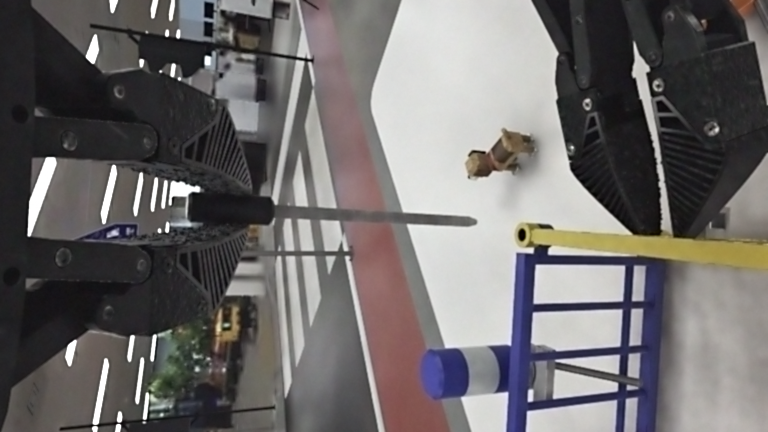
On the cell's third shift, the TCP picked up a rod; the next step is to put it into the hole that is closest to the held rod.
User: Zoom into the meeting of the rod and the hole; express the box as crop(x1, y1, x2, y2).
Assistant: crop(410, 160, 550, 300)
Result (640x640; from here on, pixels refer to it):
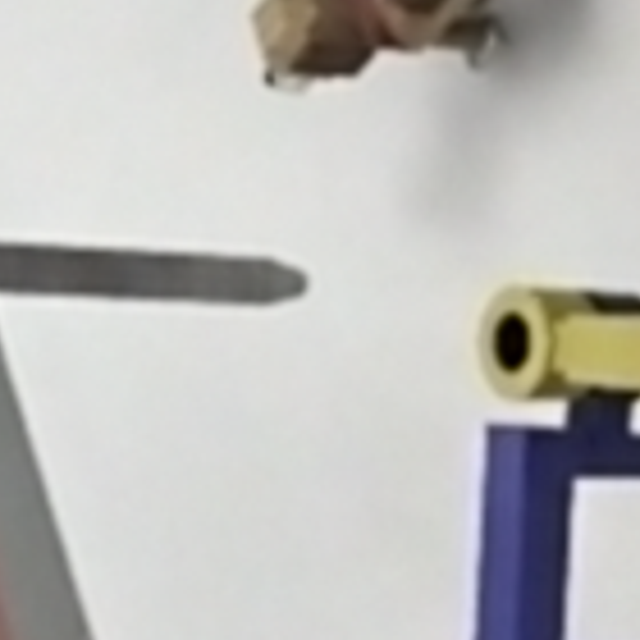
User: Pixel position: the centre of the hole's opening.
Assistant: (511, 342)
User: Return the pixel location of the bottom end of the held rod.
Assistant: (300, 283)
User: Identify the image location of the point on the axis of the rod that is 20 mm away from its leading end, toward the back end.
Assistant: (157, 276)
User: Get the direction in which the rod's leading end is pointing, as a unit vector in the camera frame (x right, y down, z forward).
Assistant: [0.90, 0.05, 0.43]
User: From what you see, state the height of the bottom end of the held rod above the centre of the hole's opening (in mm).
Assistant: 26.9
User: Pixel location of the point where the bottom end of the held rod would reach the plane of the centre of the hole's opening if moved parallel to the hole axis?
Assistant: (488, 292)
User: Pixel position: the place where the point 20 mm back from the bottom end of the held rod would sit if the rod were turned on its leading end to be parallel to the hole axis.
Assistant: (151, 276)
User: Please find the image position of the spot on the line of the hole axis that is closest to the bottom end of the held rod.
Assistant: (320, 335)
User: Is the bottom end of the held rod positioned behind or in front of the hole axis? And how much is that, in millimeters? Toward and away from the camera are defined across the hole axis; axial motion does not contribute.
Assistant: 4.8 mm behind
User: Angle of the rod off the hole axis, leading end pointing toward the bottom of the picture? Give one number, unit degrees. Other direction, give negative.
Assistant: 0
